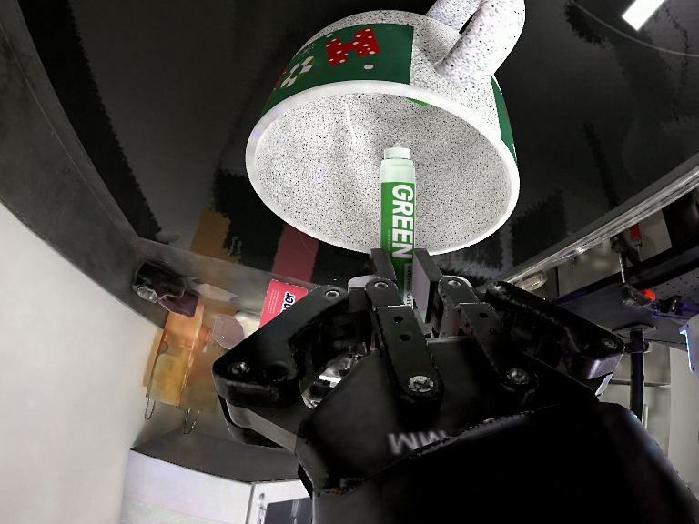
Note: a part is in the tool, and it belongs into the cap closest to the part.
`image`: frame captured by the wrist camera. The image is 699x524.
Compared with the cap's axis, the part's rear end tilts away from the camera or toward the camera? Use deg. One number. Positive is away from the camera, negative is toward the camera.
-11

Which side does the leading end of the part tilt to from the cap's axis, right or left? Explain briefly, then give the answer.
Leading end at [397, 143]
50 mm back along its center line: [397, 241]
If it were straight, that would be at [360, 231]
The difference has a component of 37.0 px right
At about 1.93 px/mm, that's 37.0 / 1.93 = 19.2 mm
Its rear end leans asin(19.2 / 50) = 23° that way, so its leading end points left
=> Left
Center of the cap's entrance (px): [416, 100]
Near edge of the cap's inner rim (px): [417, 98]
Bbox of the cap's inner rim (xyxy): [403, 94, 428, 106]
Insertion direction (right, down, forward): [0.37, -0.88, -0.31]
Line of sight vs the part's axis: 78 deg
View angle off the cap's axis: 79 deg
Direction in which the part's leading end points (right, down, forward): [0.00, -0.99, -0.12]
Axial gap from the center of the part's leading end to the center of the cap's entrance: 25.3 mm
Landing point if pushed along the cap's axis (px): [415, 98]
